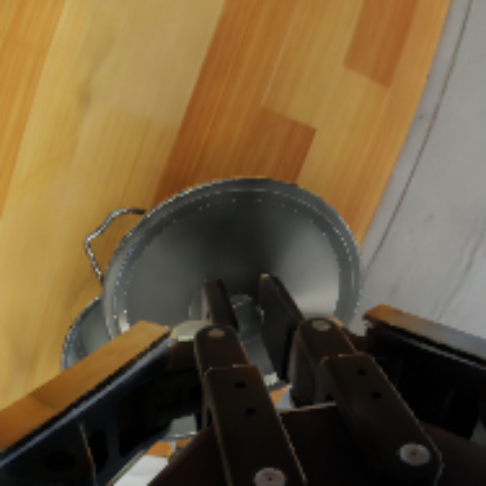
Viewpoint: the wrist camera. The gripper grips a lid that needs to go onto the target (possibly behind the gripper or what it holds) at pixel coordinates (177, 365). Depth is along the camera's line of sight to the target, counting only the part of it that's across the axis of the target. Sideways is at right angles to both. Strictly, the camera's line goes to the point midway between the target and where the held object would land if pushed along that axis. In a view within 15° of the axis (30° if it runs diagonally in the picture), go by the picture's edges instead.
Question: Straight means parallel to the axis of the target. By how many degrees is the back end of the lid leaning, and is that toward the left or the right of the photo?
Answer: 8°, toward the left.
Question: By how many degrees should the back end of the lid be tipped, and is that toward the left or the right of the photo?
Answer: 8°, toward the right.
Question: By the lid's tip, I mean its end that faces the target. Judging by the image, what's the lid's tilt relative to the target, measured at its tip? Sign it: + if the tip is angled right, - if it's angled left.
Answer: 8°
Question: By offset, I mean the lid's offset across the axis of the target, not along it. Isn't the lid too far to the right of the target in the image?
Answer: Yes
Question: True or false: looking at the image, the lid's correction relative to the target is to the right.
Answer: False
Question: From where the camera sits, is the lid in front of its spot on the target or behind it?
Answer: in front
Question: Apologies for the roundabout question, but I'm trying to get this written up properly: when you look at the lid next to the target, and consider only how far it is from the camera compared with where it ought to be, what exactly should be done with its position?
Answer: Move it farther from the camera
